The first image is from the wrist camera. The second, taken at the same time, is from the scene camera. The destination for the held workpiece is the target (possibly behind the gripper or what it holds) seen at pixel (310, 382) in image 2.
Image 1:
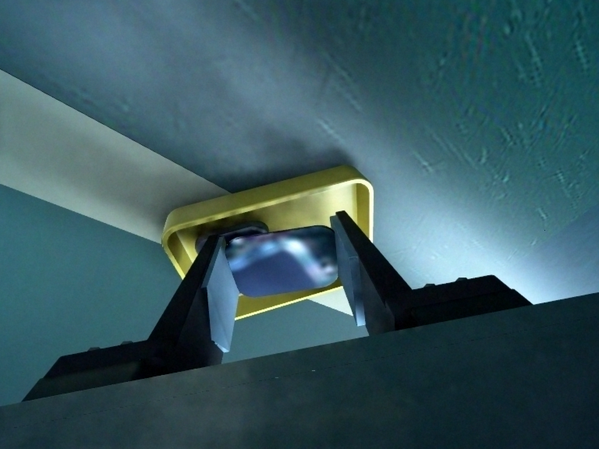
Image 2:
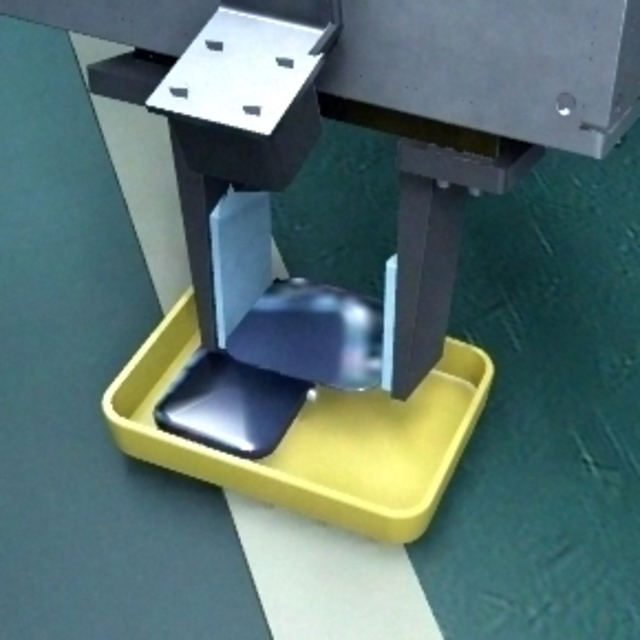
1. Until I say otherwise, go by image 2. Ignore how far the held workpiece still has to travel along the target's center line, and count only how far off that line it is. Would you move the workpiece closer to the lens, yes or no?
Yes

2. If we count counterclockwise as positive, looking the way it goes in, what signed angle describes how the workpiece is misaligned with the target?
-2°

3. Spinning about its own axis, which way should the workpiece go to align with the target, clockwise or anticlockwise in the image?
It should go anticlockwise.

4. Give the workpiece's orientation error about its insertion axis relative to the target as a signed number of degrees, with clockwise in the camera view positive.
2°

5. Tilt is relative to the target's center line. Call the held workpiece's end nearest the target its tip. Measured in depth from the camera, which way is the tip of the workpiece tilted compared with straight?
Toward the camera

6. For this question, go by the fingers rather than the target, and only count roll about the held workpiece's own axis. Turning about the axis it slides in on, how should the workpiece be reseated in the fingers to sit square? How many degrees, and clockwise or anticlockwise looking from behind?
2 degrees anticlockwise

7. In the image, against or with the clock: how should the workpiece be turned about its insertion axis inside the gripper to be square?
against the clock

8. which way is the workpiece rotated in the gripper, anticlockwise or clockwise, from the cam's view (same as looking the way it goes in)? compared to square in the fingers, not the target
clockwise

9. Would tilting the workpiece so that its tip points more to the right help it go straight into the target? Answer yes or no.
no

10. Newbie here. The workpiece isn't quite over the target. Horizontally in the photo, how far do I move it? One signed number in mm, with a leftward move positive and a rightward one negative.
+4.2 mm

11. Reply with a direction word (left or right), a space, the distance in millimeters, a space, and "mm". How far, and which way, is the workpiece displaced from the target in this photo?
right 4.2 mm
